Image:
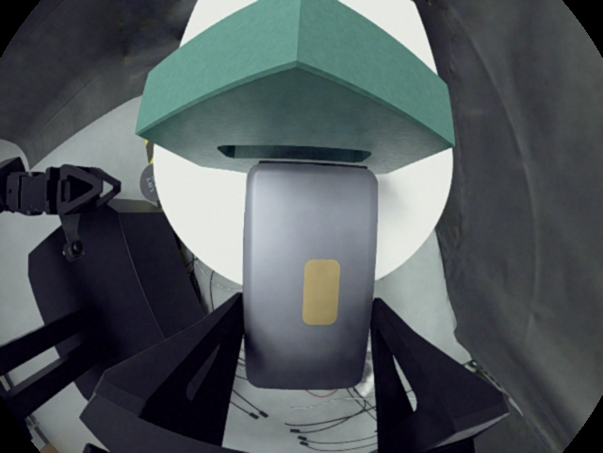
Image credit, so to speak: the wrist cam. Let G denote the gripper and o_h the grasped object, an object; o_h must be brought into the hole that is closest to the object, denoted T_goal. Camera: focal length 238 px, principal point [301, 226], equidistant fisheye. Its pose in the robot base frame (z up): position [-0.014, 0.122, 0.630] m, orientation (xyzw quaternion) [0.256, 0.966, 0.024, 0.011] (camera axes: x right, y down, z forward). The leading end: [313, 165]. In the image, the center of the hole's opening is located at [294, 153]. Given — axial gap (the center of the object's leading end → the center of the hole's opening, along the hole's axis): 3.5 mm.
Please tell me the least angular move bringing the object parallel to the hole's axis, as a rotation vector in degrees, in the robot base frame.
[-3, 2, 0]
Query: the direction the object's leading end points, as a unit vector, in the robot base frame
[-0.52, -0.85, -0.06]
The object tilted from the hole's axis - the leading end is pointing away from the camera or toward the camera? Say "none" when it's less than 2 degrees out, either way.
Away
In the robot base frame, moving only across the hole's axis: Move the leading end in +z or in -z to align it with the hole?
+z
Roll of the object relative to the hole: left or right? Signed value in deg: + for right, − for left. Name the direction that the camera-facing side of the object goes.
0
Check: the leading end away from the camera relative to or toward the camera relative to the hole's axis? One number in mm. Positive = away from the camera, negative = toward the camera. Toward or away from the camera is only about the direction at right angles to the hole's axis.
10
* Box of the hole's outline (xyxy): [213, 145, 375, 163]
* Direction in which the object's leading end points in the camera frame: [0.04, -1.00, 0.01]
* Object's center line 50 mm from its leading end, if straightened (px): [309, 266]
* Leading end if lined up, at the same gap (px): [293, 160]
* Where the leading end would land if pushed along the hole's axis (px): [313, 158]
